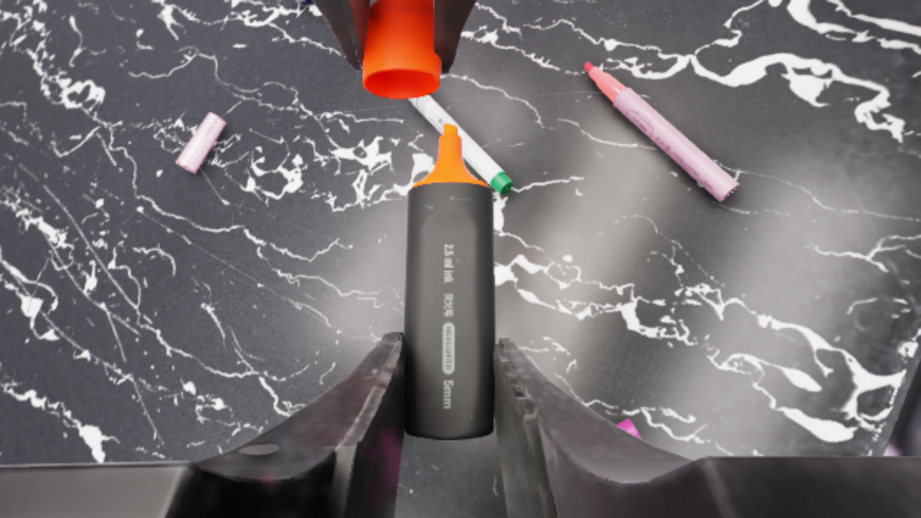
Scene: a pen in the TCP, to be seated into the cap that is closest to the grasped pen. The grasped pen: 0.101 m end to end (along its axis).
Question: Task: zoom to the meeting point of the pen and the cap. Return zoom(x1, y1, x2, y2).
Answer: zoom(300, 0, 610, 310)
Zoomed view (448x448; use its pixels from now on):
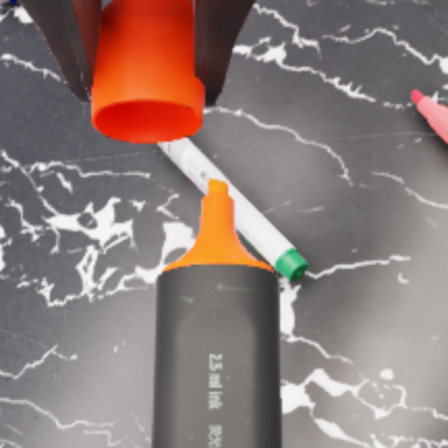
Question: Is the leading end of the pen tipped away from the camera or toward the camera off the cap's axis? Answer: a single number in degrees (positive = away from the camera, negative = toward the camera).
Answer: 3
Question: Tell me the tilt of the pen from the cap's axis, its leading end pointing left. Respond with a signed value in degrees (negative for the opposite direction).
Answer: 0
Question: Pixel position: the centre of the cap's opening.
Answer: (147, 122)
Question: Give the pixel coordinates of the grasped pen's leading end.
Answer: (217, 178)
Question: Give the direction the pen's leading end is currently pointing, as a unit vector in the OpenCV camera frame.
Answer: [0.00, -0.93, 0.36]
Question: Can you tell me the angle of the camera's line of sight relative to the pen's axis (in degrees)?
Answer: 54 deg
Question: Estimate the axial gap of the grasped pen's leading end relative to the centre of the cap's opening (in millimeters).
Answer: 14.1 mm
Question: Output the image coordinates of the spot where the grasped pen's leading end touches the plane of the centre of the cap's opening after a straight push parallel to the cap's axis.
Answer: (218, 127)
